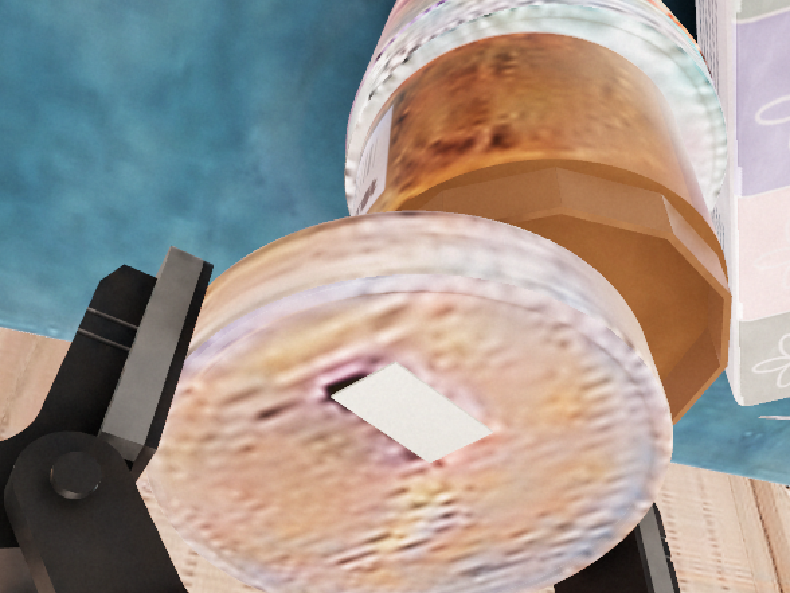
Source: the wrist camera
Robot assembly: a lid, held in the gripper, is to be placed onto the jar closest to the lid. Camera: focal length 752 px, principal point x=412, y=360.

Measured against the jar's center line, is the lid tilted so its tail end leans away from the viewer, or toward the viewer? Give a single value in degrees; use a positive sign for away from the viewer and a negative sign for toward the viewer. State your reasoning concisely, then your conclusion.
Leading end at x=408, y=418
10 mm back along its center line: x=410, y=462
If it were straight, that would be at x=406, y=466
The difference has a component of 3.8 px toward the viewer
At about 3.39 px/mm, that's 3.8 / 3.39 = 1.1 mm
Its tail end leans asin(1.1 / 10) = 6° that way, so its leading end points away from the viewer
=> -6

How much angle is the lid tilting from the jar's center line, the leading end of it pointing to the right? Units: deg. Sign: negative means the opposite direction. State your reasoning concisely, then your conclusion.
Leading end at x=408, y=418
10 mm back along its center line: x=410, y=462
If it were straight, that would be at x=406, y=466
The difference has a component of 4.4 px to the right
At about 6.01 px/mm, that's 4.4 / 6.01 = 0.7 mm
Its tail end leans asin(0.7 / 10) = 4° that way, so its leading end points to the left
=> -4

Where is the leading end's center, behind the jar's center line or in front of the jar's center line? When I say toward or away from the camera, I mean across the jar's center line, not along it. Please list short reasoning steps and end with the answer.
Leading end at x=408, y=418, jar at x=533, y=362
Gap along the axis ≈ 20.6 mm
Pushed straight on, it lands at x=411, y=332
Its miss has a component of 34.1 px toward the viewer
Scale that way ≈ 3.41 px/mm
Offset = 34.1 / 3.41 = 10.0 mm
=> In front
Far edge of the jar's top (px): x=527, y=467
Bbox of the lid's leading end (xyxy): [161, 209, 648, 553]
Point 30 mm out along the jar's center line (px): x=547, y=492
